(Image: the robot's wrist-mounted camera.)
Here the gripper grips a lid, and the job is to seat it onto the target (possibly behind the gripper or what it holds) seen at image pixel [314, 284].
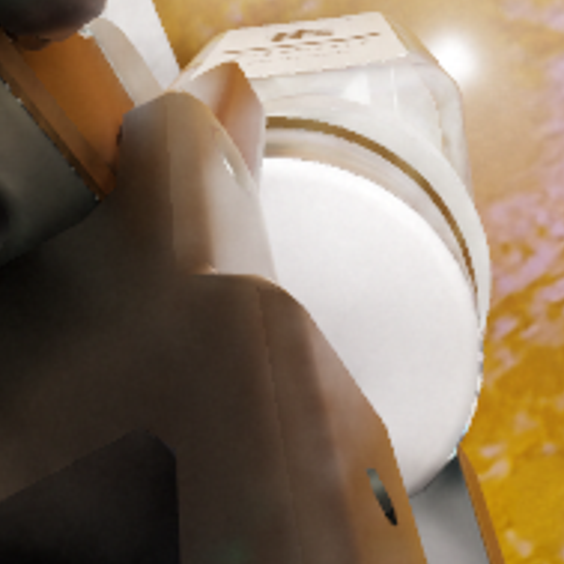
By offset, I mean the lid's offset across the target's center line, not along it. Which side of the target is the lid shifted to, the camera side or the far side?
The far side, 2 mm.
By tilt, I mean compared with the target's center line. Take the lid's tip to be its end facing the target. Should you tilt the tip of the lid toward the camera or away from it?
away
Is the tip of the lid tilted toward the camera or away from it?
toward
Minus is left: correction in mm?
4 mm
